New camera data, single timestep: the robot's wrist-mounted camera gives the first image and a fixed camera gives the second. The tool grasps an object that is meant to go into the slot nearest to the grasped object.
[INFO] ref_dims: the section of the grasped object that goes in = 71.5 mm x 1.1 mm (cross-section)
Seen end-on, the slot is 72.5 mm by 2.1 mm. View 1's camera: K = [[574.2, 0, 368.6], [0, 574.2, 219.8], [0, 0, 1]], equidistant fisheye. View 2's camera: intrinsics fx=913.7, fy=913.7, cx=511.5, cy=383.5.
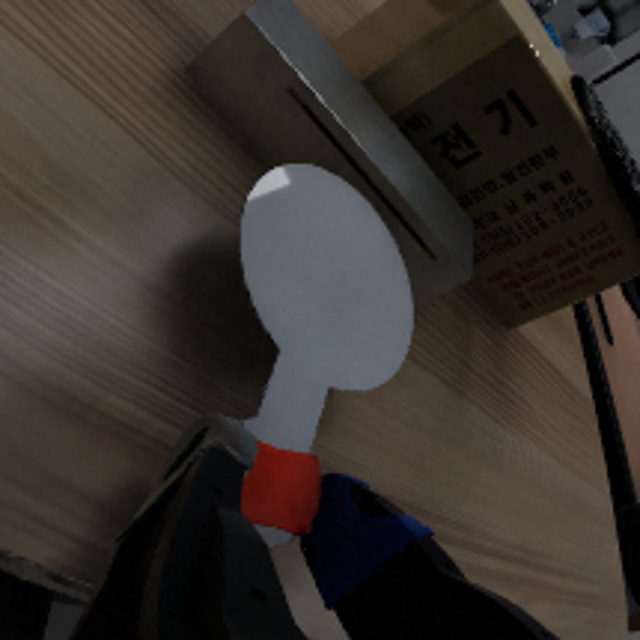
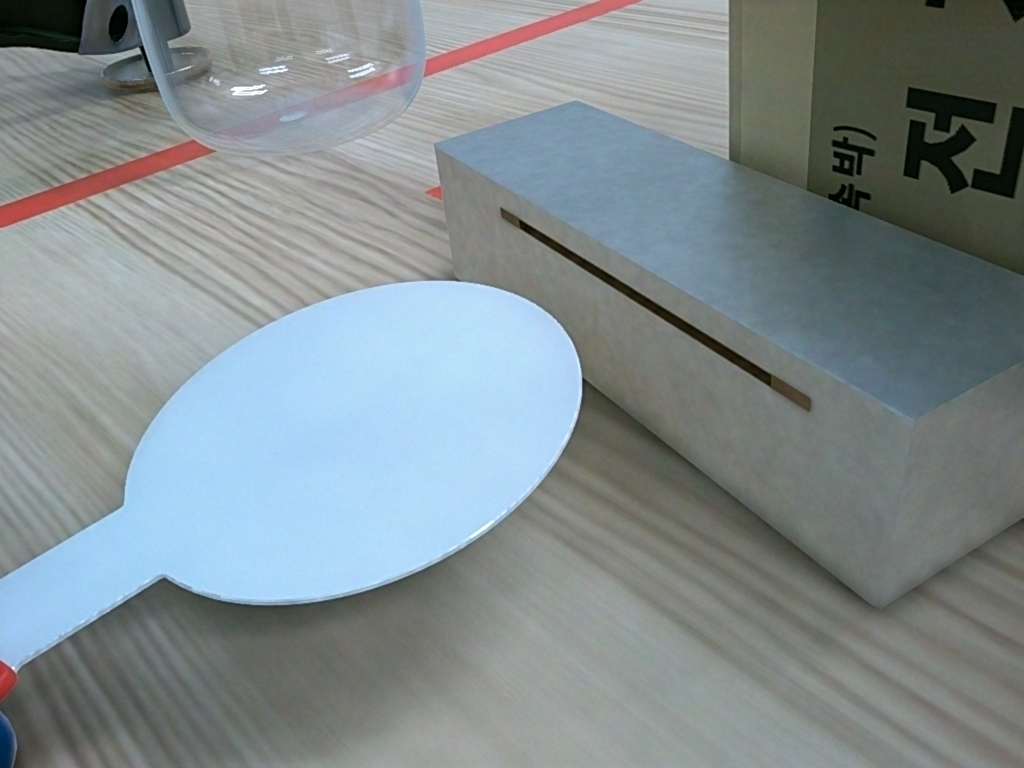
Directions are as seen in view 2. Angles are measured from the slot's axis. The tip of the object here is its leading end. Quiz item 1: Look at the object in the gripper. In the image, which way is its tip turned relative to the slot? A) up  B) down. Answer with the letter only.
A
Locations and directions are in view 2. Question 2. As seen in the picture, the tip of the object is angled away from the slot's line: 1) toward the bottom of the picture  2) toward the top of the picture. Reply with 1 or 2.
2
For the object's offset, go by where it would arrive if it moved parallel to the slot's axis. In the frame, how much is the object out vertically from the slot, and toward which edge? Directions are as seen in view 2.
3 mm, toward the top edge
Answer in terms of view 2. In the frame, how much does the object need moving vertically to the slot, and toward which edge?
3 mm, toward the bottom edge
